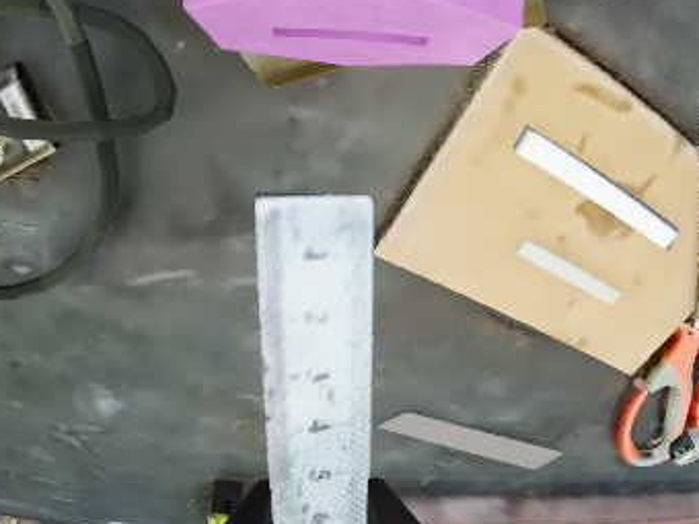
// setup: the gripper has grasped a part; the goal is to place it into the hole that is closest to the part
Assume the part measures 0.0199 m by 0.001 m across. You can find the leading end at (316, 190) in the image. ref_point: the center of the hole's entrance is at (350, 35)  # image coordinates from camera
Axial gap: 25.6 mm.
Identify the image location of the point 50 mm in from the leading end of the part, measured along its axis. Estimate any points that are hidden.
(320, 471)

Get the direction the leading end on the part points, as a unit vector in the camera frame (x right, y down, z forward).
[0.00, -0.95, -0.31]

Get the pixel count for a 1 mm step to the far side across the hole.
1.5

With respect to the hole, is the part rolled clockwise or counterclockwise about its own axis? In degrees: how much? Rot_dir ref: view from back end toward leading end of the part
Clockwise, 16°

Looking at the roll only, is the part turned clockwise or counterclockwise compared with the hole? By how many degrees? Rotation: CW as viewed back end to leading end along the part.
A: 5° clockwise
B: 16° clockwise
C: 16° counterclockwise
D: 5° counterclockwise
B

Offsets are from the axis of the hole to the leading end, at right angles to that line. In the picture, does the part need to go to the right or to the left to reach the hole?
It needs to go to the right.

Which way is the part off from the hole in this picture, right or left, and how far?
Left, 4.0 mm

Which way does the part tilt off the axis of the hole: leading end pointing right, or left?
Left

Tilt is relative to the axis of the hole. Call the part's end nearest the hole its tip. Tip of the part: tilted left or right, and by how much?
Left by 4°

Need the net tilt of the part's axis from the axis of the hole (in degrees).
4°
